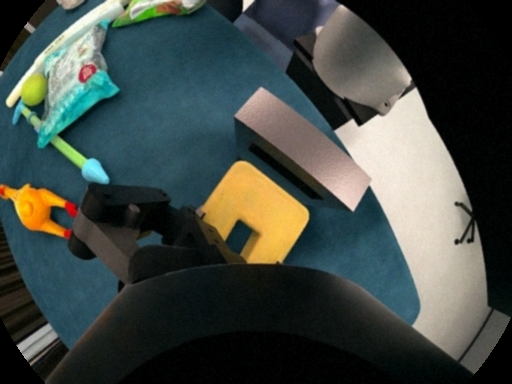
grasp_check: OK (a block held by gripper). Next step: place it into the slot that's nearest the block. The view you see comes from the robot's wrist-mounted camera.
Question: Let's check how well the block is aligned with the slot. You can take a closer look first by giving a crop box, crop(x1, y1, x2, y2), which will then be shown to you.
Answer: crop(200, 130, 360, 290)
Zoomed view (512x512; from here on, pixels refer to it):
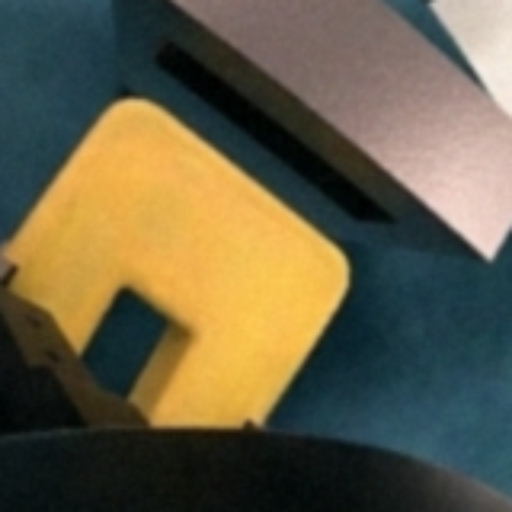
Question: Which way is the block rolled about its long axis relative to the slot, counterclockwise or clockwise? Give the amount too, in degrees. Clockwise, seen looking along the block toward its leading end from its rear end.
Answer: Clockwise, 4.0°
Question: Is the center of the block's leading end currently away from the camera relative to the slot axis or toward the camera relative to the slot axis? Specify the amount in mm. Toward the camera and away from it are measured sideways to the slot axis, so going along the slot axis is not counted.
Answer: Unclear from this view: somewhere between 9.0 mm toward and 6.0 mm away. I'd look again from closer, or from another side.
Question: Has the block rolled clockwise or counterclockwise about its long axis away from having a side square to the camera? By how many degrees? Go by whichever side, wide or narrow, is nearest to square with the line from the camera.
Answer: Clockwise, 11.0°
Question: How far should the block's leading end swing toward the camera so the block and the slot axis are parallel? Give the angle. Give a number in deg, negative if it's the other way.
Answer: 5.8
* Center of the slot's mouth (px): (270, 136)
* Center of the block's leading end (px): (235, 182)
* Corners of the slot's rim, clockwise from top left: (159, 32), (401, 223), (356, 220), (153, 62)
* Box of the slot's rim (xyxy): [153, 32, 401, 223]
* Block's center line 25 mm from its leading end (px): (177, 263)
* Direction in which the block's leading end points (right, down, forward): [0.58, -0.80, 0.16]
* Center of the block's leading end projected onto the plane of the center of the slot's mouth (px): (269, 135)
